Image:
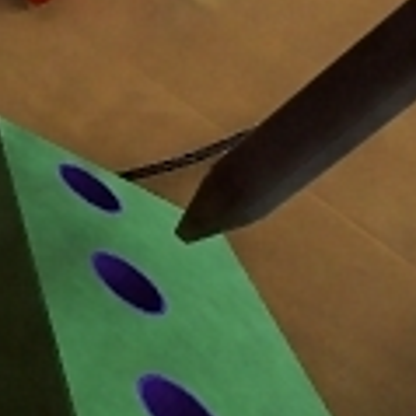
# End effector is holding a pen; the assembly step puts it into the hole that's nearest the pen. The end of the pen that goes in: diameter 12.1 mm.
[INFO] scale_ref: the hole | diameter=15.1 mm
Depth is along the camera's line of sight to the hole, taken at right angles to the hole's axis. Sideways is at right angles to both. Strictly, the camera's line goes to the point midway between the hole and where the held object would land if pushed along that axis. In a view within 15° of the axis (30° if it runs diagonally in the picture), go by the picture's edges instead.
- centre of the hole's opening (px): (128, 282)
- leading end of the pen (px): (179, 238)
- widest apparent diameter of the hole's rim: 83 px
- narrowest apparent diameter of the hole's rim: 30 px
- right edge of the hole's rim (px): (161, 309)
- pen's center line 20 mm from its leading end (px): (275, 160)
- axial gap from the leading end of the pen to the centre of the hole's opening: 15.9 mm
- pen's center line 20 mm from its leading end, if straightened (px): (261, 149)
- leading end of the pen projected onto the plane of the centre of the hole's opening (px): (121, 302)
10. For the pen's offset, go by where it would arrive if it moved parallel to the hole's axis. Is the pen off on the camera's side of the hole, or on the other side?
the camera's side
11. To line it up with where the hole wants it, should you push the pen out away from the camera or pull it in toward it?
Push out
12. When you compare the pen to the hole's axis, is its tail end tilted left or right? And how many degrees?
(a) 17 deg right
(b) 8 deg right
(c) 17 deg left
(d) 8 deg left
b
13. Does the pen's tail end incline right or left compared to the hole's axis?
right
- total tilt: 8 deg
